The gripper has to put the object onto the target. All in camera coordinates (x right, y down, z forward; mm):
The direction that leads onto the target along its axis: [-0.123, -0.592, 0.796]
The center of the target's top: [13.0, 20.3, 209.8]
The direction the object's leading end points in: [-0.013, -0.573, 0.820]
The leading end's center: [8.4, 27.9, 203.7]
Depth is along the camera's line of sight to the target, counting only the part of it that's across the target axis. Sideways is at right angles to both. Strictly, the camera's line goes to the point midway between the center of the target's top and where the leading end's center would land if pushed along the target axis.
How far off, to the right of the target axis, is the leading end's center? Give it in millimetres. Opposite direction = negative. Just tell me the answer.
-6.1
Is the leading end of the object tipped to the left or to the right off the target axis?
Right
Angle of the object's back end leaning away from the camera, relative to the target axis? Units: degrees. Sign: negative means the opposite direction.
-3
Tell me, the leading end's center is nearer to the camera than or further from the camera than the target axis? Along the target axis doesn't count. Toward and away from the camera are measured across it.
Further
